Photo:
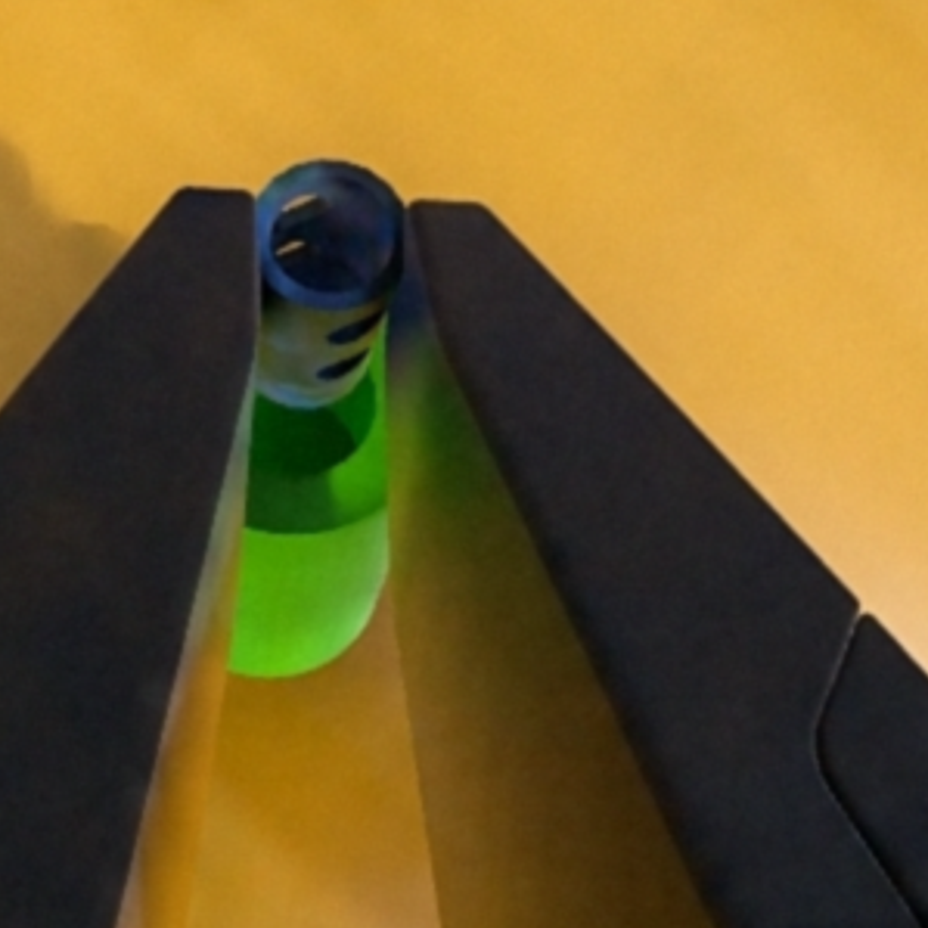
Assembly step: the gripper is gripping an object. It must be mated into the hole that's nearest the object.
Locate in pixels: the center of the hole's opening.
(291, 397)

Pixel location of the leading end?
(302, 344)

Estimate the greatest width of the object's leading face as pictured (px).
135

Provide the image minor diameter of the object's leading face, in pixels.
127

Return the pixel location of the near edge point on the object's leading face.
(293, 409)

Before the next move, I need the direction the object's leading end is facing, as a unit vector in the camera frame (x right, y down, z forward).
[-0.09, 0.36, 0.93]

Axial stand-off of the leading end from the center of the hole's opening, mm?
4 mm

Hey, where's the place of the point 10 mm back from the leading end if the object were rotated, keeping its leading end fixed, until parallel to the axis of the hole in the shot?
(314, 262)

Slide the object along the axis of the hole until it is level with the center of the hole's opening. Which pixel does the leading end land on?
(298, 372)

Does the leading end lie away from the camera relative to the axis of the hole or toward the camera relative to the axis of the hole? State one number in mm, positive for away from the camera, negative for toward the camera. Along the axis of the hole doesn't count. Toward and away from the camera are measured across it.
2

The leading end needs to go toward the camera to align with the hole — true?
Yes

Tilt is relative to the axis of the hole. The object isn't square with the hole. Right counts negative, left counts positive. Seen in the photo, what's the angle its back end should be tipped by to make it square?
2°

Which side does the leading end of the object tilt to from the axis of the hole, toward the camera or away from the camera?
Away

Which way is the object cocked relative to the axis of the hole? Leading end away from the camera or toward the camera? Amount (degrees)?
9° away
